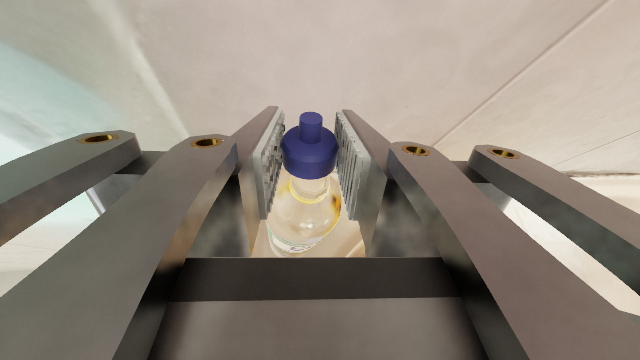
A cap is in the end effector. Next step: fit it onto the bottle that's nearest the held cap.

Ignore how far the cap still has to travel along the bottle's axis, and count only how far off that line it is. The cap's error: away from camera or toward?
Away from the camera.
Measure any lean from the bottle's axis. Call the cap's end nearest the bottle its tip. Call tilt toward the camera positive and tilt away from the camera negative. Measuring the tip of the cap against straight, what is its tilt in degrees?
+15°
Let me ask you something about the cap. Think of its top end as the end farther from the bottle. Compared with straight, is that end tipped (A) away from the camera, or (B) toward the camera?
A
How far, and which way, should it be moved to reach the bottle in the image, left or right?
3.6 mm right
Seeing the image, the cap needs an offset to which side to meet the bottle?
The right
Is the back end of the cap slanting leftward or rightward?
It slants leftward.
